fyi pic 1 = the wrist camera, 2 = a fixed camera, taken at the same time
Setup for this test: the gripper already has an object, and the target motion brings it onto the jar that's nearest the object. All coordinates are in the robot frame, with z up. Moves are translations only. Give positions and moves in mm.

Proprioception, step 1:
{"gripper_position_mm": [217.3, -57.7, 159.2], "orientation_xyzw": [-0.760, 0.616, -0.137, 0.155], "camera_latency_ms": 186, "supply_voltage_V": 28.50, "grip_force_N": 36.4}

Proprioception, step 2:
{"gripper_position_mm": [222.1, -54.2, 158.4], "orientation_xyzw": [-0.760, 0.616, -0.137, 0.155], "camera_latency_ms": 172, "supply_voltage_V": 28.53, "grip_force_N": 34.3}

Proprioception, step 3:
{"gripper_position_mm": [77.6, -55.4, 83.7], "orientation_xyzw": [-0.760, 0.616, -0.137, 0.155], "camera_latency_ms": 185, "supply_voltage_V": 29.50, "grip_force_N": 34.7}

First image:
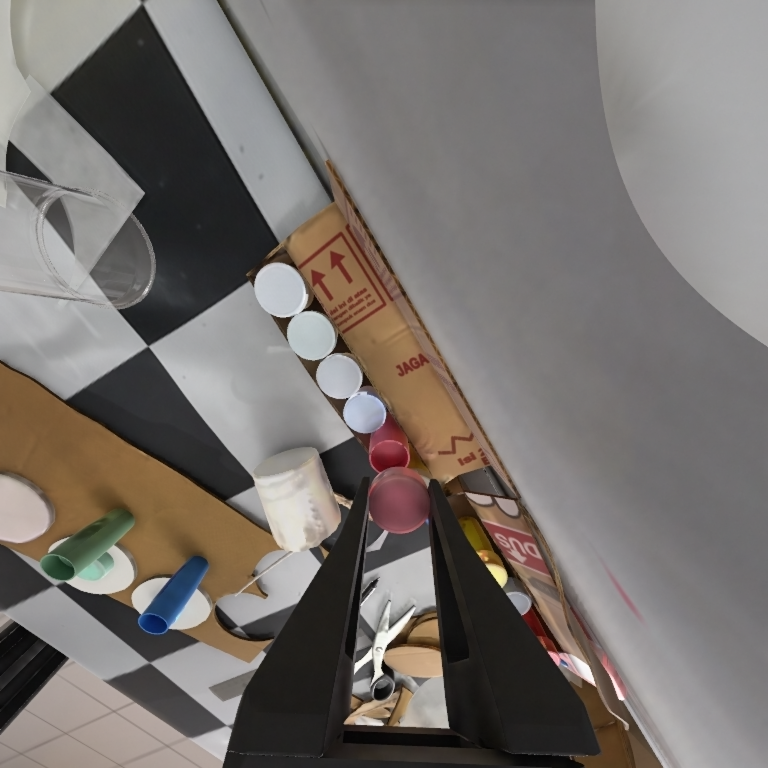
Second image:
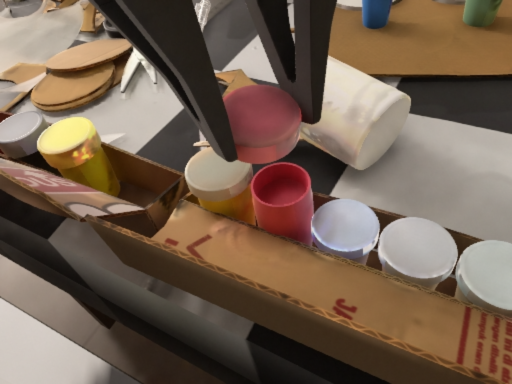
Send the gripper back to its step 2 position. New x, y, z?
[222.1, -54.2, 158.4]
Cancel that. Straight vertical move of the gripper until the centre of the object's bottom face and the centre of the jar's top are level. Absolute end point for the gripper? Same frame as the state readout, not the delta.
[77.6, -55.4, 55.5]
